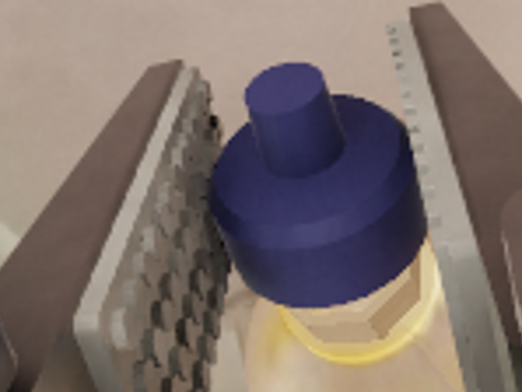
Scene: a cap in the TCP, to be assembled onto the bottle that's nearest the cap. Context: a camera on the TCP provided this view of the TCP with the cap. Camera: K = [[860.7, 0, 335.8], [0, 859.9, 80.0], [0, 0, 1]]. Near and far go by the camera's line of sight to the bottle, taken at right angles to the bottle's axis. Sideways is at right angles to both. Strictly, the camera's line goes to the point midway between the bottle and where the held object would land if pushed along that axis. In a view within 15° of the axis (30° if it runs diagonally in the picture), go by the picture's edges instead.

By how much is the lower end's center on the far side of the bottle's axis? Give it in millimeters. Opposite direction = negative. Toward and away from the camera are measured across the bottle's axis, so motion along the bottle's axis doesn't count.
0
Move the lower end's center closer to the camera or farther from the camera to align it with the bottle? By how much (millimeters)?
0 mm
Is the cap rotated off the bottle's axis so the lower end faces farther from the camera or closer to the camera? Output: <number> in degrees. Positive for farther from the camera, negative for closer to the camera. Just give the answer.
-13
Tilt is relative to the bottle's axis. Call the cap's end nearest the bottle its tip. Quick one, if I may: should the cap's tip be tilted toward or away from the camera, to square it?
Away
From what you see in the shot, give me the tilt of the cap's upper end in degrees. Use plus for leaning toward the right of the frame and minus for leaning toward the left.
9°
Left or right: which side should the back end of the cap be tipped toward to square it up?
Left
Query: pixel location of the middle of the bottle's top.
(340, 253)
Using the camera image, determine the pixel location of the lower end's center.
(329, 225)
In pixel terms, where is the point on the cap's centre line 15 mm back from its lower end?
(299, 135)
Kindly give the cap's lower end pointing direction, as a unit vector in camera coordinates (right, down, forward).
[0.22, 0.78, 0.59]
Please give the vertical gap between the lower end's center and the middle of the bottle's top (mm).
7
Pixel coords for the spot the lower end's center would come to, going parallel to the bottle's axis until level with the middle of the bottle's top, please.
(343, 249)
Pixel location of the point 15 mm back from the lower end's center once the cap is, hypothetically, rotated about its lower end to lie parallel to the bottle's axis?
(291, 163)
